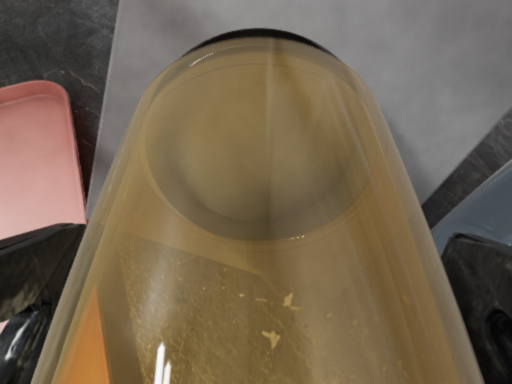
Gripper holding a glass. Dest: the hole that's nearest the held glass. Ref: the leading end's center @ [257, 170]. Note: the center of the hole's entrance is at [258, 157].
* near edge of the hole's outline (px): [258, 28]
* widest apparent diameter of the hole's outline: 228 px
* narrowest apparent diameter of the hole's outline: 213 px
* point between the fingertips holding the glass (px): [259, 257]
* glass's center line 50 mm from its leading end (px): [257, 315]
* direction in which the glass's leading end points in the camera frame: [0.00, -0.70, 0.72]
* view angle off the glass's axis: 39.7°
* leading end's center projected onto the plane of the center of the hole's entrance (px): [257, 156]
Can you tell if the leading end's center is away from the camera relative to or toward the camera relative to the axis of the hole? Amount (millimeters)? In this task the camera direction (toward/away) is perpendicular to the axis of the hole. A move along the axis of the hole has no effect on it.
0 mm
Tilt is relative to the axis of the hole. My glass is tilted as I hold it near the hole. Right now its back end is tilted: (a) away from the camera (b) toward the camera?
a
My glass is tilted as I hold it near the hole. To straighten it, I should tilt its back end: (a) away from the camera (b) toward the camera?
b
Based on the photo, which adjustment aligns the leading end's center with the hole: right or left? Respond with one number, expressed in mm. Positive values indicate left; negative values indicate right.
0
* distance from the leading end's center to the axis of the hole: 0 mm
